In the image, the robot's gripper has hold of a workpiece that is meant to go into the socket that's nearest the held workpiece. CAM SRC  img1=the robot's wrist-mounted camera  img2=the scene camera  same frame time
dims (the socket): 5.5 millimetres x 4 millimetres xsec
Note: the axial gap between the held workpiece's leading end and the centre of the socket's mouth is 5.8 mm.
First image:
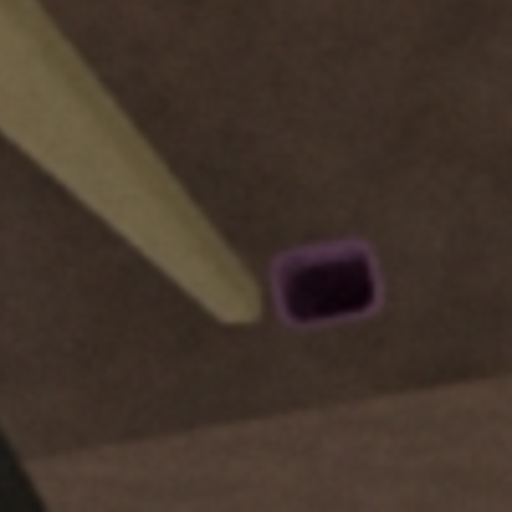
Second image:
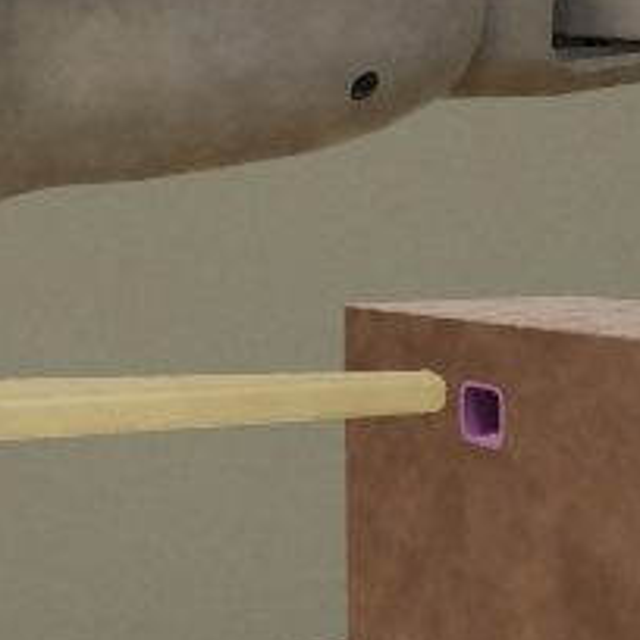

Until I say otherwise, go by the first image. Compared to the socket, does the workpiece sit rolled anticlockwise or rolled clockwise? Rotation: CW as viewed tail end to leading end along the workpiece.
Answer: Clockwise
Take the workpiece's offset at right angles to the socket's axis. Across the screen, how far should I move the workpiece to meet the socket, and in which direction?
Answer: 3.9 mm to the right
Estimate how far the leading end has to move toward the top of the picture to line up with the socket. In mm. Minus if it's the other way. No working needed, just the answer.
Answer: +2.4
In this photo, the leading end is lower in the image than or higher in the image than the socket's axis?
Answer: Lower
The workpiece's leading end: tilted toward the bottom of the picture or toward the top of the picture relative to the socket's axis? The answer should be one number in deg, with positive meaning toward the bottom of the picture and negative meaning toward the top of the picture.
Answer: -1
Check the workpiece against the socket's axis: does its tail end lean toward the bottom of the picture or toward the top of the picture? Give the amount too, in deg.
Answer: Down, 1°
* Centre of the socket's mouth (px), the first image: (326, 283)
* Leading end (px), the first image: (240, 302)
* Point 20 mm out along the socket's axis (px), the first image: (210, 153)
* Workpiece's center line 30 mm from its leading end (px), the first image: (54, 110)
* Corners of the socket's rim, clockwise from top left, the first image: (275, 259), (364, 241), (378, 308), (288, 325)
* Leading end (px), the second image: (437, 391)
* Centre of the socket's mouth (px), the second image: (481, 414)
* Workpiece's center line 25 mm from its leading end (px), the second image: (91, 405)
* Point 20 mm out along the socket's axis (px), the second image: (232, 433)
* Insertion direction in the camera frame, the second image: [0.92, -0.05, 0.39]
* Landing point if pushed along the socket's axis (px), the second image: (507, 386)
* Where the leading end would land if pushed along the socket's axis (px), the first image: (273, 337)
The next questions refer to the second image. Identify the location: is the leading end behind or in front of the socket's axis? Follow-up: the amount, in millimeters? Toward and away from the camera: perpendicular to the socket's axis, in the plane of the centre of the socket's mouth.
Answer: In front, 4.1 mm
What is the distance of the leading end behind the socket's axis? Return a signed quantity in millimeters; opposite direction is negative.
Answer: -4.1
